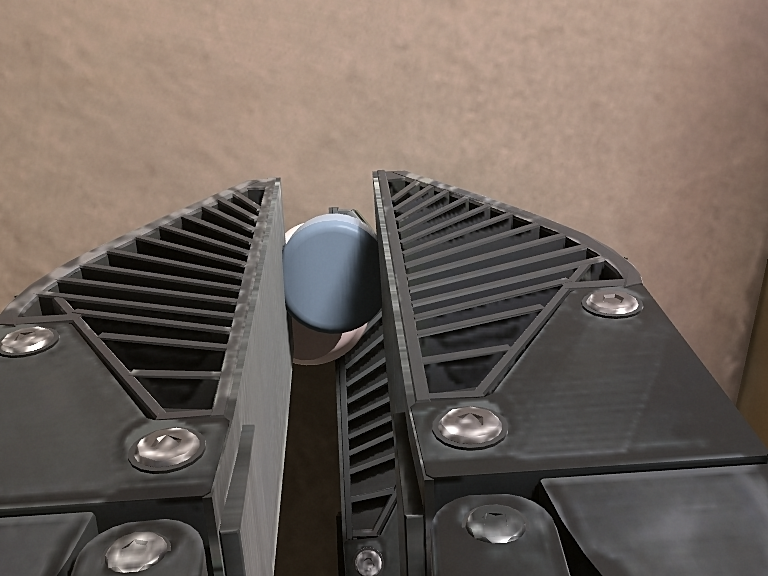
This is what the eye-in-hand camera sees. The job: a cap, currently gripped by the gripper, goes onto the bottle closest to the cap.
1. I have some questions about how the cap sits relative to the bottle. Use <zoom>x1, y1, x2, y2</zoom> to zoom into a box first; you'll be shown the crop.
<zoom>210, 130, 540, 460</zoom>
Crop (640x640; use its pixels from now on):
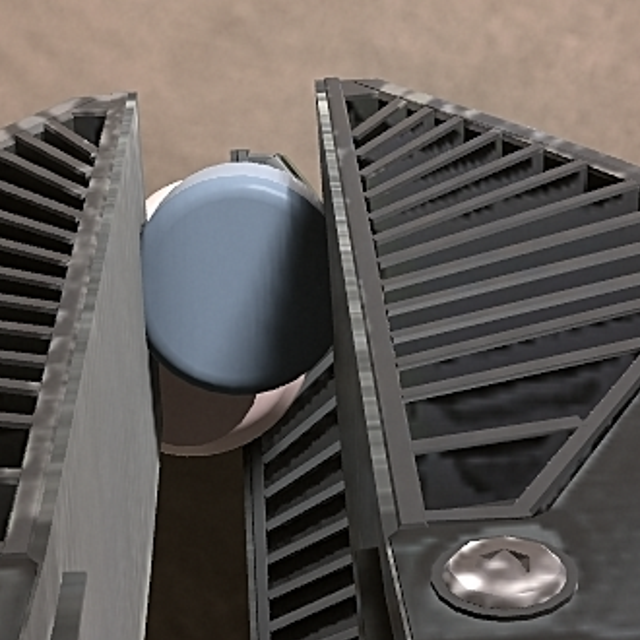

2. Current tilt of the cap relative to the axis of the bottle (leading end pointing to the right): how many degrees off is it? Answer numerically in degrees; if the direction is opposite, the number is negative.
+1

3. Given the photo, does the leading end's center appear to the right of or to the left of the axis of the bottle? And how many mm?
Right, 4.4 mm

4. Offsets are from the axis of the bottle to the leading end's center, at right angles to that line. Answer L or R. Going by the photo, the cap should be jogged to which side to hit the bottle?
L

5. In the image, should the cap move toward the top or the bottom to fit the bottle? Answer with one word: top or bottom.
bottom

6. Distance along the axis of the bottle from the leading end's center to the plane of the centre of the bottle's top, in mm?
Hard to tell from nearly end-on: roughly 0 to 7 mm. A side view would help.

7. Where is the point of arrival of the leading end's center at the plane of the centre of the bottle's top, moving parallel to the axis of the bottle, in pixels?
[241, 259]
